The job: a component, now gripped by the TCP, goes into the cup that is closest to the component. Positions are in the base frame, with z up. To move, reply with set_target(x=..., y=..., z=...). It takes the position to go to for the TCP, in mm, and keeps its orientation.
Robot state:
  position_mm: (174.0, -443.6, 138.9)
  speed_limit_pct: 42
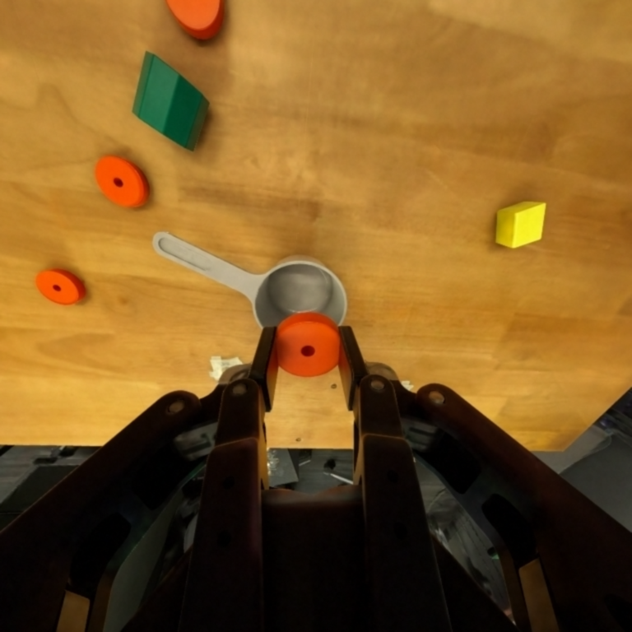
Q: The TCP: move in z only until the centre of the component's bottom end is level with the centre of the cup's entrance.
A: set_target(x=174.0, y=-443.6, z=59.7)
